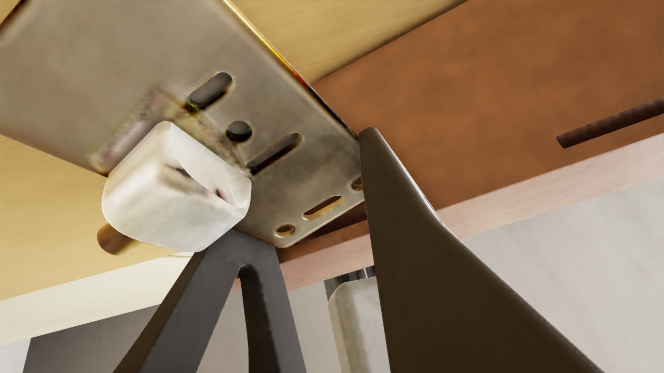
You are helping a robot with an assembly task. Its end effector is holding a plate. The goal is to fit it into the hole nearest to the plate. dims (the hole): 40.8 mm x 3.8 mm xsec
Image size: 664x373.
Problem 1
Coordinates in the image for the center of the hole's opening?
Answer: (340, 222)
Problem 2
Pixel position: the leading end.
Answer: (335, 217)
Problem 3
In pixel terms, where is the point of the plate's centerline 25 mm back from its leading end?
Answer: (272, 175)
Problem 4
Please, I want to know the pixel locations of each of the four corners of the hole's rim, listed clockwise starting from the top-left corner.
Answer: (283, 237), (403, 193), (407, 205), (284, 249)
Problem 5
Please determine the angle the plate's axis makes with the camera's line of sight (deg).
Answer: 40
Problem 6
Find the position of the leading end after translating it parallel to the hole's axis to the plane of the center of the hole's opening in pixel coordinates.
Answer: (347, 224)
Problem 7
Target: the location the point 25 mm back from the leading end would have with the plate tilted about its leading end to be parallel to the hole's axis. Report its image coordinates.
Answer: (284, 183)
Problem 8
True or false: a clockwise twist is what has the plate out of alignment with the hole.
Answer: False
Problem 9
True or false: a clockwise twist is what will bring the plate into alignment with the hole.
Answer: True
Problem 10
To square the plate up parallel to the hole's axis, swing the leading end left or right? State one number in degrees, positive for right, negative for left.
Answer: -8
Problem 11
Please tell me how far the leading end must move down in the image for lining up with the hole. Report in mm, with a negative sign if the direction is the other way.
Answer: -1.0
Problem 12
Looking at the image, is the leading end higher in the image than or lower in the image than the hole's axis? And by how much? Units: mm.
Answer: 1.0 mm lower
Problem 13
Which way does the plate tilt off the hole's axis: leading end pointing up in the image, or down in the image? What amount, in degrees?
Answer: 6° down
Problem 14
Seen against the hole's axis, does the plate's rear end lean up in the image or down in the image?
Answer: up
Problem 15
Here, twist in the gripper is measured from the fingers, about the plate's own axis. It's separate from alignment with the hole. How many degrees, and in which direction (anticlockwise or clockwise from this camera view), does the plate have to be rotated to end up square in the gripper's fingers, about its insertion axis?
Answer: 6°, clockwise
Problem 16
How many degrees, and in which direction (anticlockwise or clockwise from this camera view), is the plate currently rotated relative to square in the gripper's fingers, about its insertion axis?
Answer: 6°, anticlockwise
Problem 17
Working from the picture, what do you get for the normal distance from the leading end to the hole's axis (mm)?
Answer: 2.3
